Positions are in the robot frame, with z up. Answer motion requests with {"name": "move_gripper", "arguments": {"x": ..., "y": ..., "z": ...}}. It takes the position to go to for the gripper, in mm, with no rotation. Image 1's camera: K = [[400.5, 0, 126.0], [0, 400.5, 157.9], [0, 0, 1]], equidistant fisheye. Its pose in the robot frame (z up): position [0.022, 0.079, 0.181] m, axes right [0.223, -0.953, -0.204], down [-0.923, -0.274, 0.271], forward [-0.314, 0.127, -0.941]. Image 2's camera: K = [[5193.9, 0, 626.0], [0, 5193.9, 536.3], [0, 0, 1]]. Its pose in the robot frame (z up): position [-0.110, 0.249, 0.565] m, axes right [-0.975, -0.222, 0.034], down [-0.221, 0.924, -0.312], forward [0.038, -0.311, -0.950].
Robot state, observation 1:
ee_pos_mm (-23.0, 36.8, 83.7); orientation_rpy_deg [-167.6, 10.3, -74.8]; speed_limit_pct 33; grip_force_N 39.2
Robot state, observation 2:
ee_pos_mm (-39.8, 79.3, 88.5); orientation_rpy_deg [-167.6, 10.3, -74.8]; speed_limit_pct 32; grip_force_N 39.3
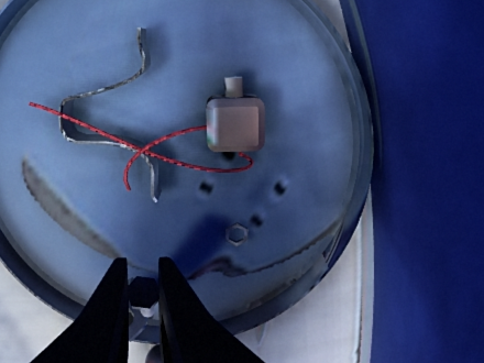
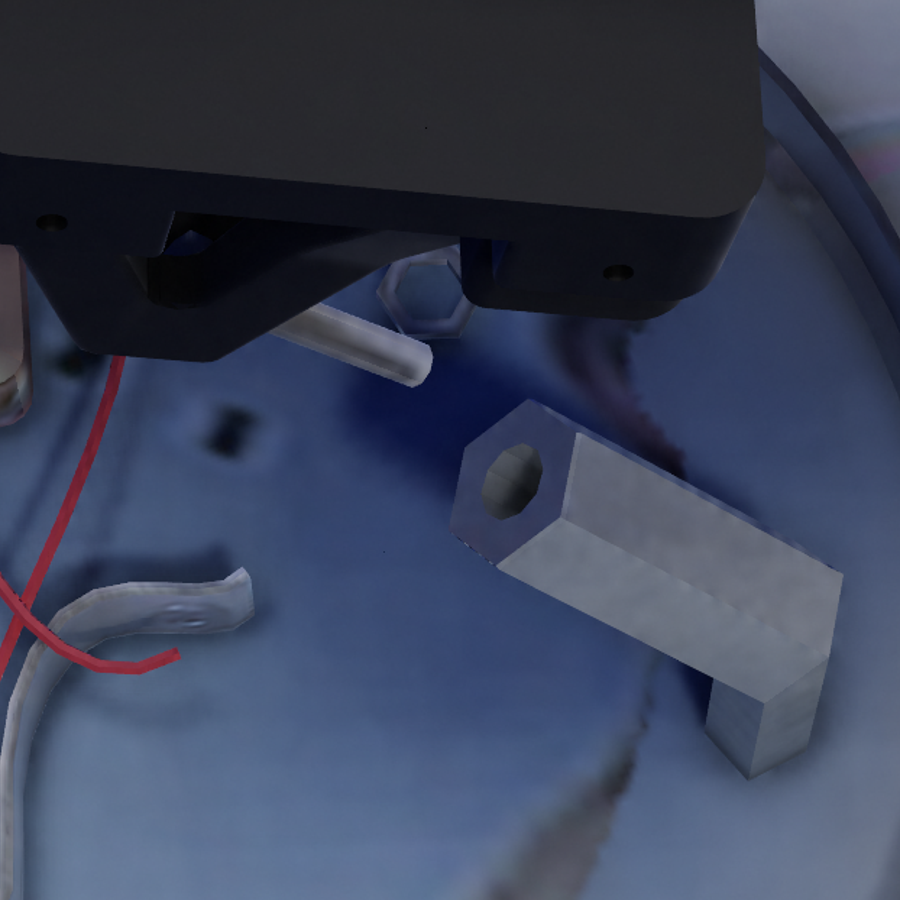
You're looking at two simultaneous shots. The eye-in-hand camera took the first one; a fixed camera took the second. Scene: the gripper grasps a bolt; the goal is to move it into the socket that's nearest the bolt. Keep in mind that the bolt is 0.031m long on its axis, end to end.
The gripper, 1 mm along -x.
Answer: {"name": "move_gripper", "arguments": {"x": -40.8, "y": 79.3, "z": 88.5}}

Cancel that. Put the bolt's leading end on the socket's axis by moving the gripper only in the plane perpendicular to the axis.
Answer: {"name": "move_gripper", "arguments": {"x": -42.9, "y": 87.5, "z": 91.0}}

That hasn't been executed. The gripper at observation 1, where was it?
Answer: (-23.0, 36.8, 83.7)
